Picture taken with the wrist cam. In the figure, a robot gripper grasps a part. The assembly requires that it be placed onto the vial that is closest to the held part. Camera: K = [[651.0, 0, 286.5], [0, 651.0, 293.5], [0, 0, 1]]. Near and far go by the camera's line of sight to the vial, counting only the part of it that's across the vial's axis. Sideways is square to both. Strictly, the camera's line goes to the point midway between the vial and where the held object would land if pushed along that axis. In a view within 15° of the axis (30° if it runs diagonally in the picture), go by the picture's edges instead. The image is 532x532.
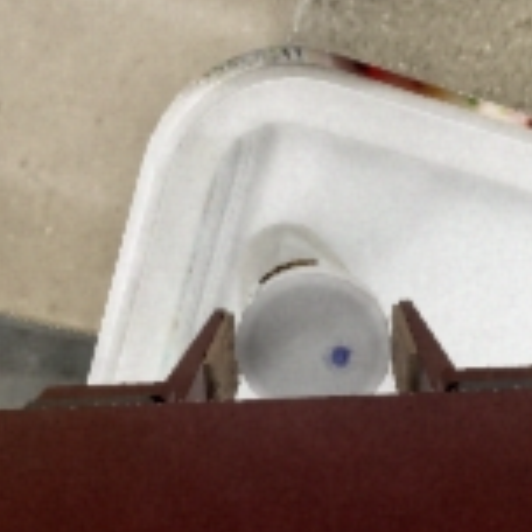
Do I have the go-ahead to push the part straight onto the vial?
Not yet. Swing the part's tail end 7.5° right and 8.6° away from the camera, pivoting on its leading end. Then slide it straight on.
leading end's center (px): (313, 339)
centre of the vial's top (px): (304, 317)
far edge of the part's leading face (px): (338, 405)
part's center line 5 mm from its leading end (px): (313, 344)
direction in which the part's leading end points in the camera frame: [0.06, -0.25, 0.97]
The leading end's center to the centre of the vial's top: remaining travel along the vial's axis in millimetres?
Unclear at this size: probably 15 to 36 mm. A closer look would help.
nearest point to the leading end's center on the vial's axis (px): (313, 339)
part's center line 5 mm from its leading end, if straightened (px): (316, 346)
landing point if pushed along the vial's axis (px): (305, 317)
